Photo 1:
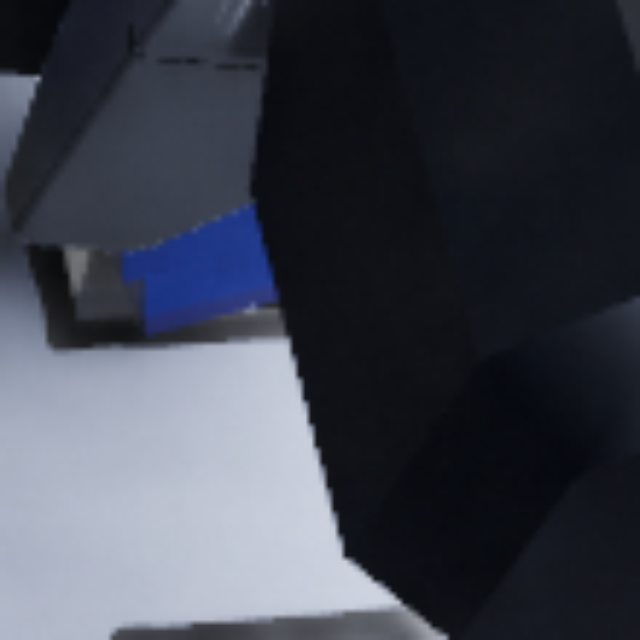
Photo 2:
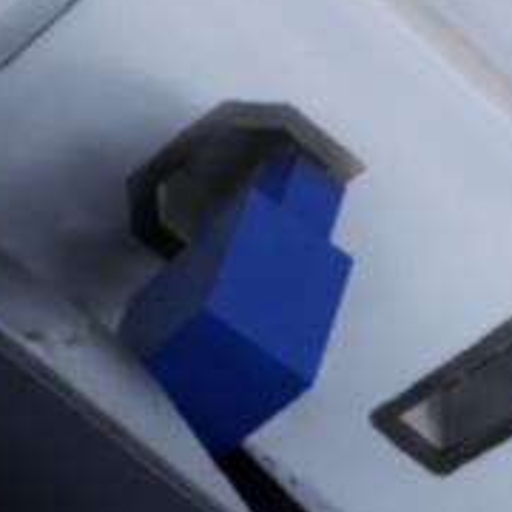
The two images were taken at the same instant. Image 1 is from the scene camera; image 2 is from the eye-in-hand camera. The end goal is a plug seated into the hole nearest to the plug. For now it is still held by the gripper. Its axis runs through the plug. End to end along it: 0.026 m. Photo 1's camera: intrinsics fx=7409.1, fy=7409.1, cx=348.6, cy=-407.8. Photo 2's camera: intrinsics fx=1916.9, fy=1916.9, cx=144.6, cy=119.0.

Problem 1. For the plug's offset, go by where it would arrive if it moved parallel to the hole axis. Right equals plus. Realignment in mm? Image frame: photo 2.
-3.8 mm

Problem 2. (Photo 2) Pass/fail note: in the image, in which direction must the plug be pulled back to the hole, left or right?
Left

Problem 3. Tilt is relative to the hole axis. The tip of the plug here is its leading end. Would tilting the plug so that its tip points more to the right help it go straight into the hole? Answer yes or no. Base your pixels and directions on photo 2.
no

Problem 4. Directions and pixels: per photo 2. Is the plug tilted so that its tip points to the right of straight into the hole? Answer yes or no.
yes

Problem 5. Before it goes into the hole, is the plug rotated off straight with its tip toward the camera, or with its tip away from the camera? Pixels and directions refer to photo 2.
It's rotated with its tip toward the camera.
